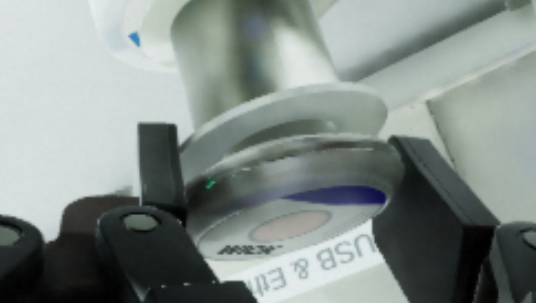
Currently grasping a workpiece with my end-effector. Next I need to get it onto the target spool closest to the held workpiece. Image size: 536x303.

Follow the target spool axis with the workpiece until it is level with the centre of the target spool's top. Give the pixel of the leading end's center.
(263, 142)

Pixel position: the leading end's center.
(271, 168)

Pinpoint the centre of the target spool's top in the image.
(279, 149)

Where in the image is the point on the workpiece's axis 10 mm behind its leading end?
(287, 219)

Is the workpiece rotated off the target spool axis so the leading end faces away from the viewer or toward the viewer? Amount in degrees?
0 degrees

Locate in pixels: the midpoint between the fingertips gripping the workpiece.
(271, 174)

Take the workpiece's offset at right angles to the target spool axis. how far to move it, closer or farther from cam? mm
farther, 6.0 mm

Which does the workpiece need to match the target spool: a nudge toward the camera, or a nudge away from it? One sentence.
It needs a nudge away from the camera.

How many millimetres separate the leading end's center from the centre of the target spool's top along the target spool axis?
5.3 mm

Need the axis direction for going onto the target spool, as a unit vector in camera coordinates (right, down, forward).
[-0.20, -0.87, 0.46]

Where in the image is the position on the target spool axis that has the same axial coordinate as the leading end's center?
(288, 174)

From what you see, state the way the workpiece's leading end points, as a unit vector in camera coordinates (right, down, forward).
[-0.20, -0.87, 0.46]
